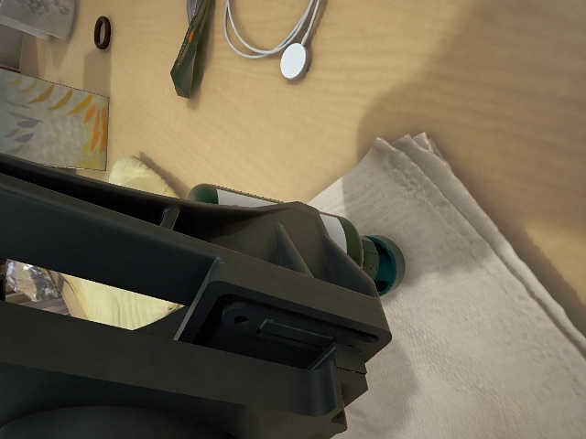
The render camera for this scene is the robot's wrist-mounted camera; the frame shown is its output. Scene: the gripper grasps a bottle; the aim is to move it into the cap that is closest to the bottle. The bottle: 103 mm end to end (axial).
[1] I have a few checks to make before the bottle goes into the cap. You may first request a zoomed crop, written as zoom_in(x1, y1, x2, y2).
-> zoom_in(310, 210, 440, 340)
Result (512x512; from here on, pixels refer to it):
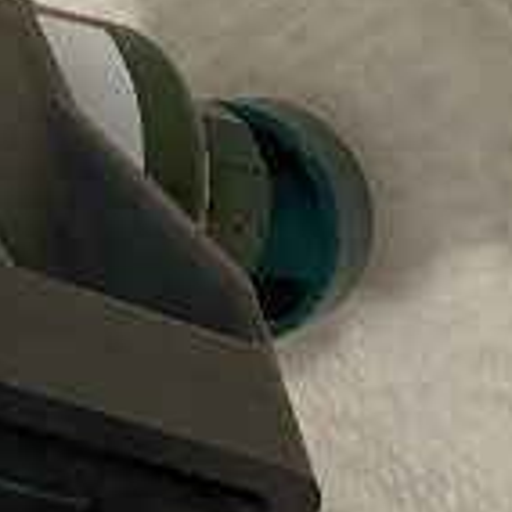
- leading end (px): (191, 210)
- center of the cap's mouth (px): (218, 223)
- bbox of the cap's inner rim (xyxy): [121, 113, 325, 334]
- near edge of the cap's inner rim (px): (321, 198)
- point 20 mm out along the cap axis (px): (155, 239)
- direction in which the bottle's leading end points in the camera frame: [0.86, 0.18, 0.47]
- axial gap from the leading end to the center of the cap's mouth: 9 mm
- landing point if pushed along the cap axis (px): (217, 204)
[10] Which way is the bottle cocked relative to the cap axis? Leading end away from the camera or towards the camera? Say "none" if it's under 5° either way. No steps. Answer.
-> towards
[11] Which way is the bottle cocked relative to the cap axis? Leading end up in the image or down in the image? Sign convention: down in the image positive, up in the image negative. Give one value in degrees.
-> +17
